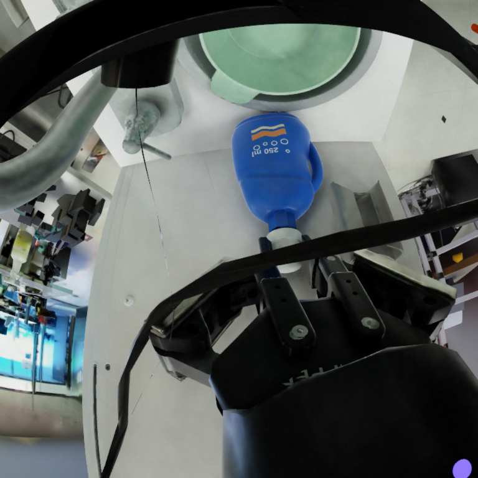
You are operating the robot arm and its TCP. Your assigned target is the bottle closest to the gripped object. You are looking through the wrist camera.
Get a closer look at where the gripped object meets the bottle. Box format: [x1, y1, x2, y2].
[230, 190, 330, 290]
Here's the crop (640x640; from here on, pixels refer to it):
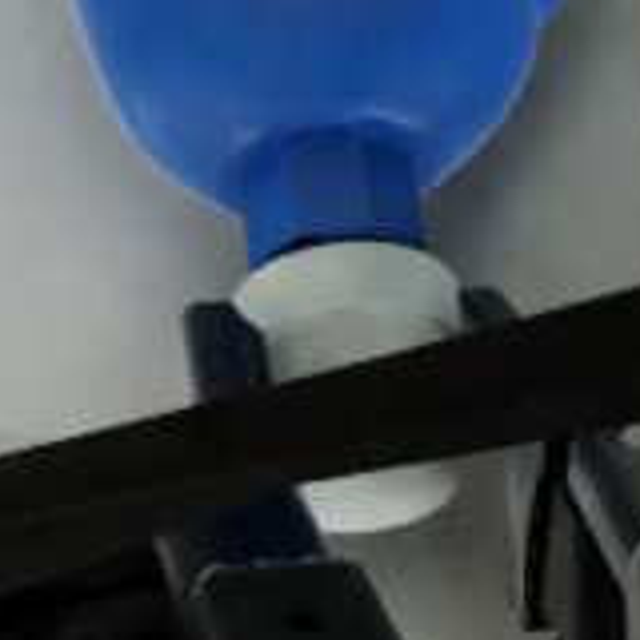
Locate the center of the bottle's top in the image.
(338, 272)
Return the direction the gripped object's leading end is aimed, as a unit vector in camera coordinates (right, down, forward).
[-0.03, -0.86, 0.51]
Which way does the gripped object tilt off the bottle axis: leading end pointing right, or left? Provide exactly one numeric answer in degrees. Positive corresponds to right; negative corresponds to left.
-0.5
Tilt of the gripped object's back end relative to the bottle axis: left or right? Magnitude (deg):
0.5° right
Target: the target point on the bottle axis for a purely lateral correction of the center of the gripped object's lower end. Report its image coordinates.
(340, 284)
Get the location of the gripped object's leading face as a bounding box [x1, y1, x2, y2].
[229, 237, 456, 357]
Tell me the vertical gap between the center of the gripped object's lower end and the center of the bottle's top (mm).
1.5
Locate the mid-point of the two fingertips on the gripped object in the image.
(340, 367)
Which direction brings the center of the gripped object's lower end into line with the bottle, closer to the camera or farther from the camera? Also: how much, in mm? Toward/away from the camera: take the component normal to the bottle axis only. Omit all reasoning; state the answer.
4.0 mm closer
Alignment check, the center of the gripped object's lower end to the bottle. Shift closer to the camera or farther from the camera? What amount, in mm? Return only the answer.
4.0 mm closer
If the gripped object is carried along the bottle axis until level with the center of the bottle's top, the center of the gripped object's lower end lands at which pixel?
(342, 289)
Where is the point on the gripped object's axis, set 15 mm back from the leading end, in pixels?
(360, 424)
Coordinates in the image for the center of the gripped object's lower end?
(343, 301)
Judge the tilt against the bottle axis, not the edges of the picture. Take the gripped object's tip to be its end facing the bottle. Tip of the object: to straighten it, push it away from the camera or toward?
Toward
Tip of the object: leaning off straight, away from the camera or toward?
Away
